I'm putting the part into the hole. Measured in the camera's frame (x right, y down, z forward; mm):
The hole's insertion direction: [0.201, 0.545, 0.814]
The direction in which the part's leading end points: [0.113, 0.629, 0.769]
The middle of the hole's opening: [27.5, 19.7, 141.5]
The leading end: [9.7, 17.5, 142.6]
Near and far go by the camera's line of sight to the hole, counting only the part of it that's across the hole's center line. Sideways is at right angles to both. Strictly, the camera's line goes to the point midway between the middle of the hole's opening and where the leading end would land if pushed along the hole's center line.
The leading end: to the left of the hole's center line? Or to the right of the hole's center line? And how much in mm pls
left, 17.0 mm

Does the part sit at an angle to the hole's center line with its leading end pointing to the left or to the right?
left

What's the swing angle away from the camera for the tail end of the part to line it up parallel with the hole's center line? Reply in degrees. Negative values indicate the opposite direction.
-5

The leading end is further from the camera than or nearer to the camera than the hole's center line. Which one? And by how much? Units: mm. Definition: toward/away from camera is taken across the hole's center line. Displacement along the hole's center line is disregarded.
further, 4.6 mm
